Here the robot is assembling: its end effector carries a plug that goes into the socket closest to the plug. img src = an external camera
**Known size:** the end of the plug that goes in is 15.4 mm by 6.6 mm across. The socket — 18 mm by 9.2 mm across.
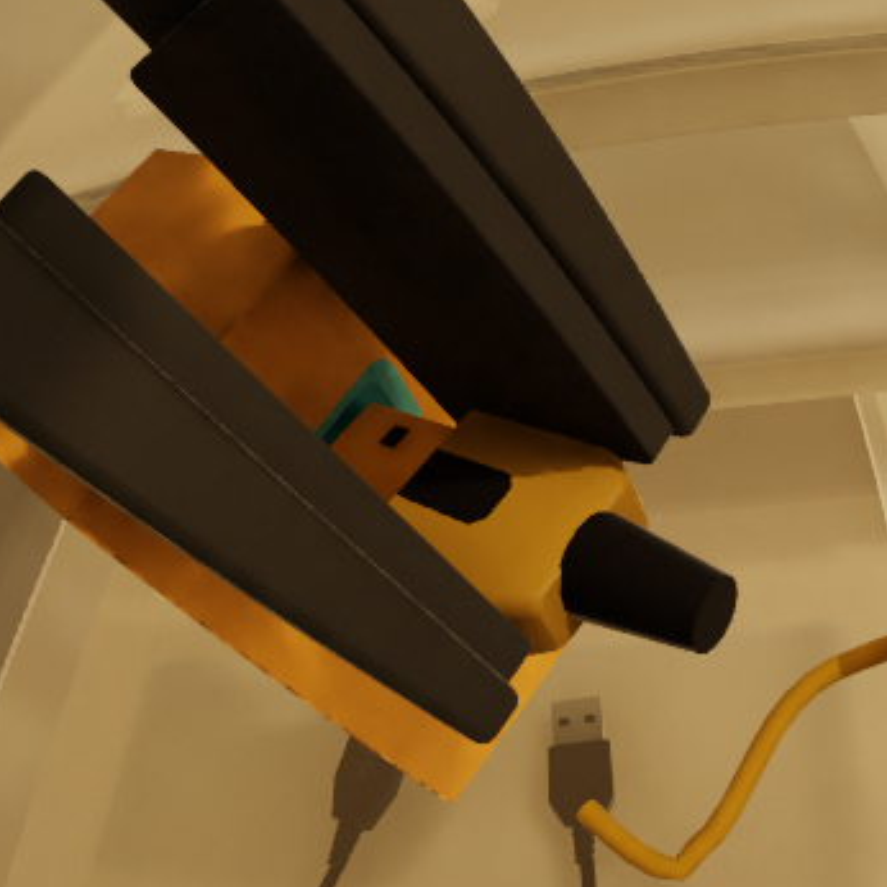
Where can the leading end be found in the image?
(340, 462)

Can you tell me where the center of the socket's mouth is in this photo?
(336, 473)

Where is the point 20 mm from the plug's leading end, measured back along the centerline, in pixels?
(499, 526)

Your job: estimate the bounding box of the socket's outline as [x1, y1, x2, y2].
[253, 373, 410, 570]

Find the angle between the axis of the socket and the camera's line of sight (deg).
49

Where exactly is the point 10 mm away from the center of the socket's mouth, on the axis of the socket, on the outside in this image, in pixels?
(412, 513)

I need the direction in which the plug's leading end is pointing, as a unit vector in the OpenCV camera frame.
[-0.60, -0.26, 0.75]

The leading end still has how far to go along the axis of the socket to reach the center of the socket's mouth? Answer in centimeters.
0.3 cm

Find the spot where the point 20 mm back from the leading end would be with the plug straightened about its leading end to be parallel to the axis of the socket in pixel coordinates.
(513, 550)

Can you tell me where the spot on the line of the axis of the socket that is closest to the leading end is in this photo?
(355, 483)

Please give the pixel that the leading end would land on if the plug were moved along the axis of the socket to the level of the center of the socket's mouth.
(321, 453)

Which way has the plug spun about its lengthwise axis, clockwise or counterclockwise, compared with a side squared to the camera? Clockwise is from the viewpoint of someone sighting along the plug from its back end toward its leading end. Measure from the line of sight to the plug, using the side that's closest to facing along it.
clockwise

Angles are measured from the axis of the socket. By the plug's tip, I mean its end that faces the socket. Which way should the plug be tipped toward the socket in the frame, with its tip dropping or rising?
rising

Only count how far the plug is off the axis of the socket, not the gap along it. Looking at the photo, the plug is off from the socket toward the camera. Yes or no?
Yes

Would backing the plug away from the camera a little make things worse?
No

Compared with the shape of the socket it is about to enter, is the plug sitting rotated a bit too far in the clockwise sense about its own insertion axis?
Yes

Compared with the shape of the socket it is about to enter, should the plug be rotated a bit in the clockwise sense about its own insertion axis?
No

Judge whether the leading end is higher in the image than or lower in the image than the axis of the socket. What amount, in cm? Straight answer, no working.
0.1 cm higher

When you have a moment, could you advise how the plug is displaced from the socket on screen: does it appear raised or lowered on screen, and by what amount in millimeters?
Raised, 1 mm

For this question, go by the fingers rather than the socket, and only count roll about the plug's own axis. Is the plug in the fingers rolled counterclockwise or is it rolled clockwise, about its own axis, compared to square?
clockwise

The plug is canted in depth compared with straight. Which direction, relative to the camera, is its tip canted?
Away from the camera

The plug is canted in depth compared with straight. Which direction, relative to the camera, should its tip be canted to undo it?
Toward the camera

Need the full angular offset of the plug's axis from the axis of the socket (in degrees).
10
